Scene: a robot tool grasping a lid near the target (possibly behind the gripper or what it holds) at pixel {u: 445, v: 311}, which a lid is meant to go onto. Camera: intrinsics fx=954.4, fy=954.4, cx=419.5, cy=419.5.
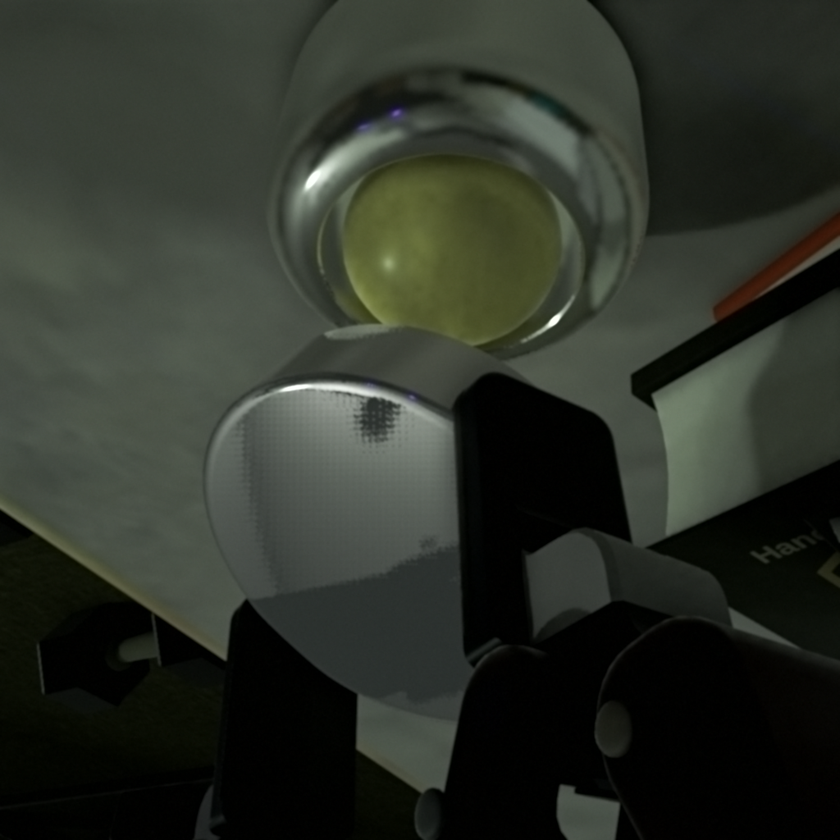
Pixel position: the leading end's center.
(425, 507)
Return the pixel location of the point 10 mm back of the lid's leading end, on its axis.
(395, 546)
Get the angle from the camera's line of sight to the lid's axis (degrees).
46
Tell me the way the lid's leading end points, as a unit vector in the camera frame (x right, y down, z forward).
[0.44, -0.51, 0.74]
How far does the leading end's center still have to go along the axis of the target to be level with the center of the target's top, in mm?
42 mm
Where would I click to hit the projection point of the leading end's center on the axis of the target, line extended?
(428, 502)
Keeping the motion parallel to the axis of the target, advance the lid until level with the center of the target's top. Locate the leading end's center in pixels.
(442, 317)
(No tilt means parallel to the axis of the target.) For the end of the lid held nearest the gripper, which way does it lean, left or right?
left
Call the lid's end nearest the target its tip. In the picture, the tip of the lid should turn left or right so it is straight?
left
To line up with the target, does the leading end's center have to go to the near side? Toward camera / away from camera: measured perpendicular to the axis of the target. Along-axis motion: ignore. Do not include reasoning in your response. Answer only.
Yes
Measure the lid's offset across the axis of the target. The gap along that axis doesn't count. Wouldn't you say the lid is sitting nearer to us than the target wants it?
No
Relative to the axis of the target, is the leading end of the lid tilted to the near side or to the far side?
Far side
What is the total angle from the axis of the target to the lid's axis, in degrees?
27
